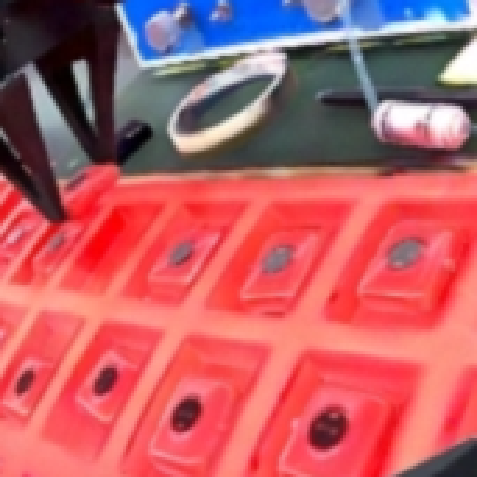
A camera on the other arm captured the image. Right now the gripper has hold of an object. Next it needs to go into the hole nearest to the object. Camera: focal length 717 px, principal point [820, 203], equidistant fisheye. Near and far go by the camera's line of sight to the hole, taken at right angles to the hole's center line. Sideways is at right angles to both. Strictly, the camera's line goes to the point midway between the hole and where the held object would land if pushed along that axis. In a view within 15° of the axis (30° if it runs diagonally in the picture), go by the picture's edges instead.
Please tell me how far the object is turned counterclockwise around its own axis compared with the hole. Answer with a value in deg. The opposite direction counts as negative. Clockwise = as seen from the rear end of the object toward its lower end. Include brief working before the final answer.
Across its lower end, its midline runs from [60, 224] to [108, 177]
Matched to the hole, that would run from [58, 224] to [109, 177]
So it's rolled about 5° counterclockwise
So: 5
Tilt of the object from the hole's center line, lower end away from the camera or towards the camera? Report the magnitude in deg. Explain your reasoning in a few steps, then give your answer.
If it were straight, the object would be seen about 70° from end-on
It's seen about 75° from end-on
Its rear end leans 75 - 70 = 5° away from the camera, so its lower end points towards the camera
So: towards, 5 degrees
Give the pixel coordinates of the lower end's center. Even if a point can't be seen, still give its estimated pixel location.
[84, 200]
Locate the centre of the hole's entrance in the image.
[106, 247]
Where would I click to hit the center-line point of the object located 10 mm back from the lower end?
[76, 183]
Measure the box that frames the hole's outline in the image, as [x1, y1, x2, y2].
[56, 205, 160, 295]
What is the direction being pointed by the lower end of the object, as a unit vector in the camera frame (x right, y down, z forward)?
[0.03, 0.83, 0.55]
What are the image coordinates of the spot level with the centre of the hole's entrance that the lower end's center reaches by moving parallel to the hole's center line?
[113, 243]
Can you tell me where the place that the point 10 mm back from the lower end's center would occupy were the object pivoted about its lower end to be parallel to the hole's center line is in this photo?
[74, 184]
